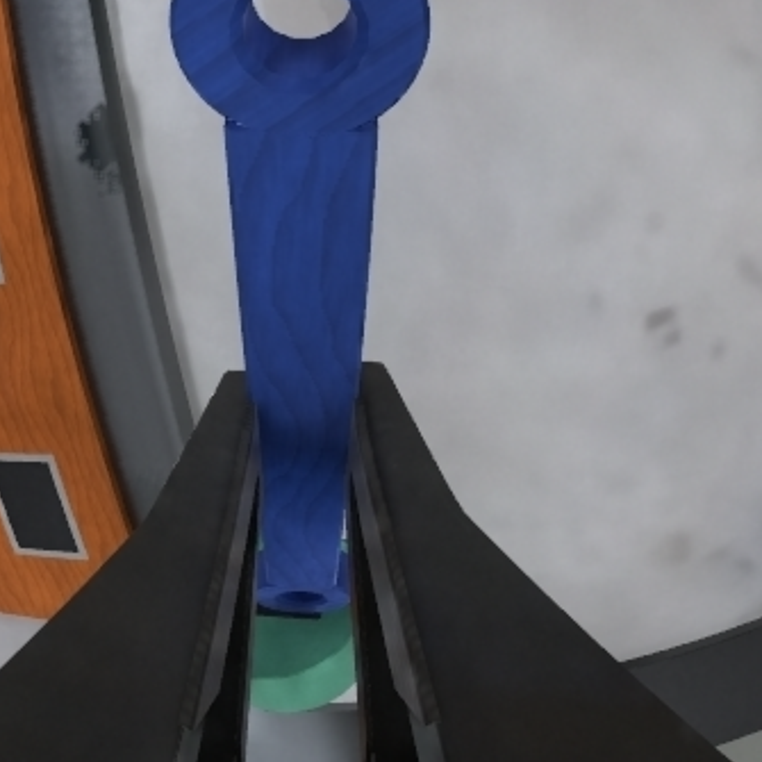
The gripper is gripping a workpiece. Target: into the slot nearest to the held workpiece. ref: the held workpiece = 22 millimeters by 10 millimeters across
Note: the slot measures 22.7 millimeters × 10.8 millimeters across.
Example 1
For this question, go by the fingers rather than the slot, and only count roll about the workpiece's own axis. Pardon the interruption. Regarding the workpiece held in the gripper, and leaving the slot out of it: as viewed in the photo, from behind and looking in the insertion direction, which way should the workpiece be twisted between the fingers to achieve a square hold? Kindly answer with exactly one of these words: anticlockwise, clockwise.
anticlockwise

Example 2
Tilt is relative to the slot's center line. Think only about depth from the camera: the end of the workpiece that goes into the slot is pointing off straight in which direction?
Away from the camera

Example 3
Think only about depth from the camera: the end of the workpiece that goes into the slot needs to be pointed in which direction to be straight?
Toward the camera

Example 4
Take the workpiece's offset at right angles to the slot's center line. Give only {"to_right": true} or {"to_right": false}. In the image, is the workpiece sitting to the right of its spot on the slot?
{"to_right": true}

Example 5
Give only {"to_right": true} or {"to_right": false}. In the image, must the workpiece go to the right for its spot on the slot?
{"to_right": false}

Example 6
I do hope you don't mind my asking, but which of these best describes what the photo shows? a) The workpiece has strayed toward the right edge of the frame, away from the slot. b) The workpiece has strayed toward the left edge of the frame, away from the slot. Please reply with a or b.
a

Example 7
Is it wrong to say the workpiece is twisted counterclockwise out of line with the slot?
No

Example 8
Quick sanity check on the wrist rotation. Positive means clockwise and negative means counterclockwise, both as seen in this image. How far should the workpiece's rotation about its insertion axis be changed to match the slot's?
5°

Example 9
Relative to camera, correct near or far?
Far

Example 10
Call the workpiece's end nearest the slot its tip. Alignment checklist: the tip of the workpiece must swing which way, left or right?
right

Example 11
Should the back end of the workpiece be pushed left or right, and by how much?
Left, 5°
